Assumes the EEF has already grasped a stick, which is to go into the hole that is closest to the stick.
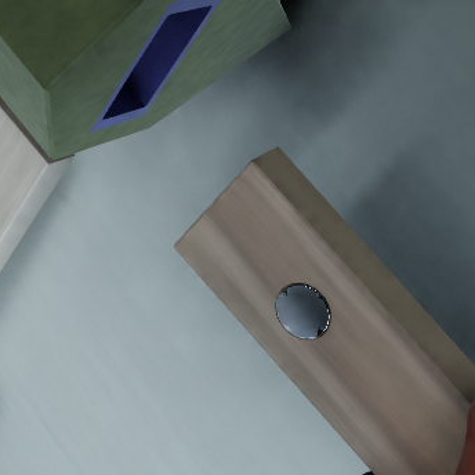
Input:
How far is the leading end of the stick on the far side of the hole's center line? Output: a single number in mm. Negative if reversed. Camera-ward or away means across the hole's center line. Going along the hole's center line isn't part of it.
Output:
6.4

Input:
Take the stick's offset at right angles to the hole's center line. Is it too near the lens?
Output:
No

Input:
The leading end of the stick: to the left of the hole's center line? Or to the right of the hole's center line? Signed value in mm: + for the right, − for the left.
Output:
-4.1

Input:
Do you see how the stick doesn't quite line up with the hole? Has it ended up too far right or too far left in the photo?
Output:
It's ended up too far left.

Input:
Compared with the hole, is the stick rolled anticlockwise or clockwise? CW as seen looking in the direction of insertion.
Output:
Clockwise

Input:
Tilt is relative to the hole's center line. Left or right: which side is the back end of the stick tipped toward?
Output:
Right

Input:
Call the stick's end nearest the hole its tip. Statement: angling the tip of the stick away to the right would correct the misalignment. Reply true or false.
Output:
true

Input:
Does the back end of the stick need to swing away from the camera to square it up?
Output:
No

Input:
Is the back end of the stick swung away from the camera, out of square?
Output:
Yes
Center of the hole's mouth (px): [155, 64]
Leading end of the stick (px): [223, 195]
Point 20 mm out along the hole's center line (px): [257, 184]
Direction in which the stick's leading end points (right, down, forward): [-0.67, -0.75, 0.05]
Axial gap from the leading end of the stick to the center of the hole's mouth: 16.8 mm
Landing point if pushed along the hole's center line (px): [142, 99]
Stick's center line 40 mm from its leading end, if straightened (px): [430, 442]
